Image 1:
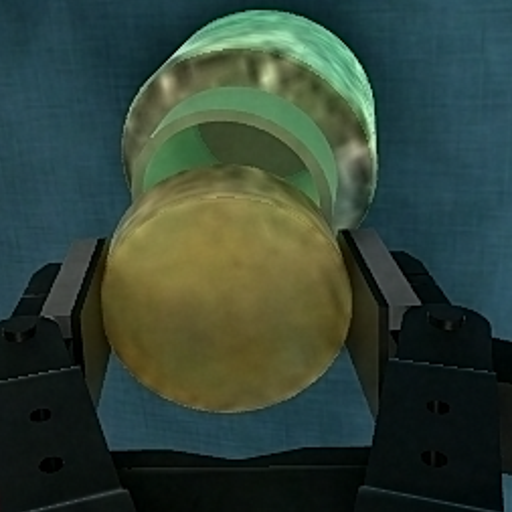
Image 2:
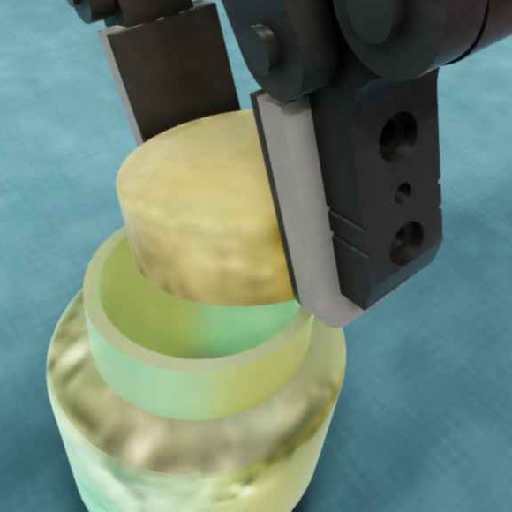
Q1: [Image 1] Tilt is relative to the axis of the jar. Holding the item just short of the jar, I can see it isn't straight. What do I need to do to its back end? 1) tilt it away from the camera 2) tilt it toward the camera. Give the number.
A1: 1
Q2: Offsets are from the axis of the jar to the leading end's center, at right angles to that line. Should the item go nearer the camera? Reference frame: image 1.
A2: Yes
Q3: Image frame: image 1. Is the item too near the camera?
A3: No
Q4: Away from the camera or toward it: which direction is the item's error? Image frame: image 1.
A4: Away from the camera.
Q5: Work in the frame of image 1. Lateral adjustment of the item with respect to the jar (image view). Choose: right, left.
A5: Left
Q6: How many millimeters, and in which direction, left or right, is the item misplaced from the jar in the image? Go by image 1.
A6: 3.7 mm, right
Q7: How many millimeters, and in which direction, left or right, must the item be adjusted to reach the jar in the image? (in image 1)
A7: 3.7 mm, left
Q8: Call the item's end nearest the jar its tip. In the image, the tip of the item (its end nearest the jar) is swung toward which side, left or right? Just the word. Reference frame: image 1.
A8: left
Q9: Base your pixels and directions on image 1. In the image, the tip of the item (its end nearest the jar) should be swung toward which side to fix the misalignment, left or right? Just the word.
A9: right
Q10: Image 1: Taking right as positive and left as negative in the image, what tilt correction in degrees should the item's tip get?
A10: 11.0°
